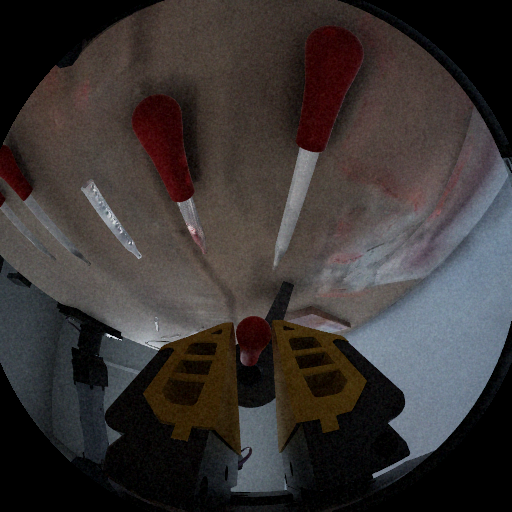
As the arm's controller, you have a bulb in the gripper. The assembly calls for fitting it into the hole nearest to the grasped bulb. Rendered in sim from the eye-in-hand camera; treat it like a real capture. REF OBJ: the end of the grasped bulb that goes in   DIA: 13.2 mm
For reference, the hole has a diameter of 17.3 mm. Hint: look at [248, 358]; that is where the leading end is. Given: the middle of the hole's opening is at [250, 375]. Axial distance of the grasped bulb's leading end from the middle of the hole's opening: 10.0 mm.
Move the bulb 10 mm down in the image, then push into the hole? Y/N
No. Swing the bulb's back end 2 deg left and 16 deg down in the image, pivoting on its leading end. Then make that move, and push it straight in.
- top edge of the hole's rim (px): [250, 361]
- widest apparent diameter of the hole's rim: 28 px
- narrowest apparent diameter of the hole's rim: 26 px
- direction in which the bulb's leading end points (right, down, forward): [-0.09, 0.77, 0.63]
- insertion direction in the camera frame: [-0.06, 0.57, 0.82]
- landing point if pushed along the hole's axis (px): [248, 359]
